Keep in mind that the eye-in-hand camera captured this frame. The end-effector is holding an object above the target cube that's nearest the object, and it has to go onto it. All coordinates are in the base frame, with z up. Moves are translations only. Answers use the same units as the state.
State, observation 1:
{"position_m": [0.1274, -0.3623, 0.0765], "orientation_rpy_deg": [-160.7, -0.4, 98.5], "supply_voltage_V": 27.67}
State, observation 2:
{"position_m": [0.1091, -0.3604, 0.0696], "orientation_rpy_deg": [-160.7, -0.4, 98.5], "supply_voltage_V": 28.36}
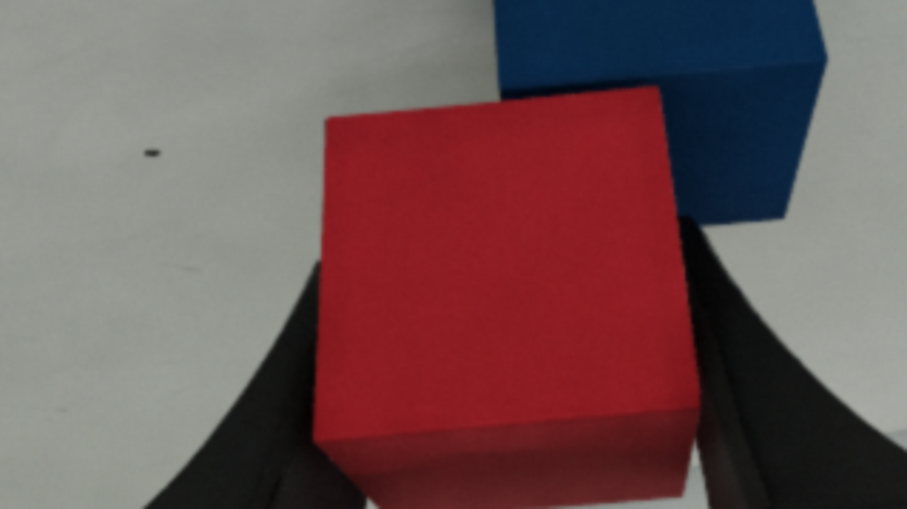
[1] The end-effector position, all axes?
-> [0.1091, -0.3604, 0.0696]
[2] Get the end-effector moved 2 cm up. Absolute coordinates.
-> [0.1091, -0.3604, 0.0896]
